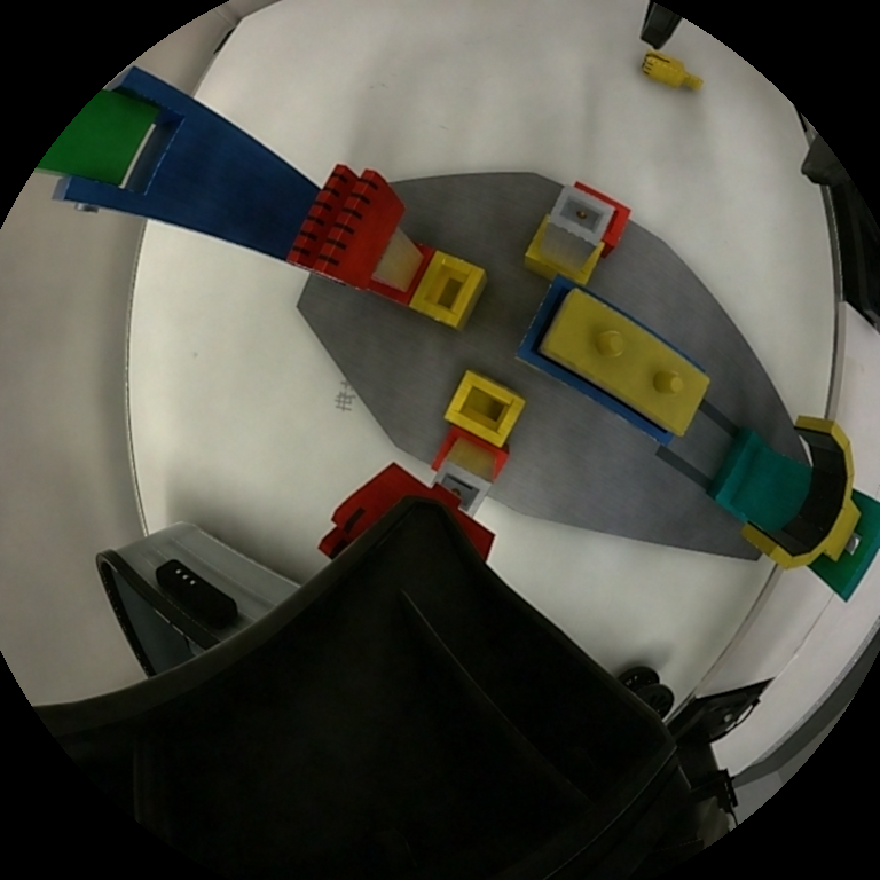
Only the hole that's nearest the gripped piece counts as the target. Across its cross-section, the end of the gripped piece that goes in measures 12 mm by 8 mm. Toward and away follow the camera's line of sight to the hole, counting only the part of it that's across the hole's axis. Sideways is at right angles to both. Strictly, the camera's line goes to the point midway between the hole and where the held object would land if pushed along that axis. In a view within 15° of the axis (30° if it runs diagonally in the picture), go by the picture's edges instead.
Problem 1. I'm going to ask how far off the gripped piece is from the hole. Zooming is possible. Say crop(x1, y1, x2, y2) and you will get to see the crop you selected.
crop(400, 420, 520, 540)
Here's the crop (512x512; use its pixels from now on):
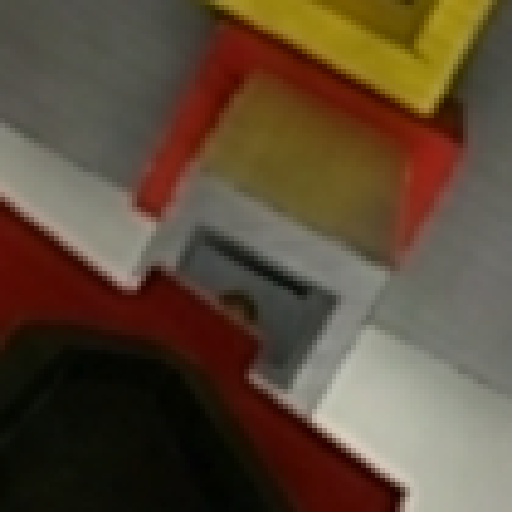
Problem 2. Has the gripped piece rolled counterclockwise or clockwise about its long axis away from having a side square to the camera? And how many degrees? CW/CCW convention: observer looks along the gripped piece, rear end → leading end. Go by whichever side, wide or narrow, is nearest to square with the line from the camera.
clockwise, 1°
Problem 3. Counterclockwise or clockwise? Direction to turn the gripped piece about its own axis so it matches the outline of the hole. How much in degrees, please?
counterclockwise, 6°
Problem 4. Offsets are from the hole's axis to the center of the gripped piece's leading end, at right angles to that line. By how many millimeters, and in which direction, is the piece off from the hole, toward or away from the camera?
3 mm toward the camera
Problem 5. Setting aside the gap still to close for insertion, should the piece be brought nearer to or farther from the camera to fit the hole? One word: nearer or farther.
farther
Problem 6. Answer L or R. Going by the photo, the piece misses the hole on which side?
L
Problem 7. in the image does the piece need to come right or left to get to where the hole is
right
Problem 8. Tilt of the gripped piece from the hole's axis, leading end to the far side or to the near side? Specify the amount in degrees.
near side, 7°
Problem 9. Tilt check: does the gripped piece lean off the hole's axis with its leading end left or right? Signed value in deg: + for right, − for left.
5
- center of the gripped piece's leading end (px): [201, 314]
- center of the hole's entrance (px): [243, 308]
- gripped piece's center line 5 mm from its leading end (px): [184, 339]
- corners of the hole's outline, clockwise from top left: [201, 227], [334, 299], [283, 386], [154, 316]
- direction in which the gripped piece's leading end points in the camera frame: [0.31, -0.28, 0.91]
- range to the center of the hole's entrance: 13.9 cm
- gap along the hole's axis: 11 mm
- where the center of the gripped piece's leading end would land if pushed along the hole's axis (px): [221, 271]
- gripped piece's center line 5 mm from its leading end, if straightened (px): [191, 335]
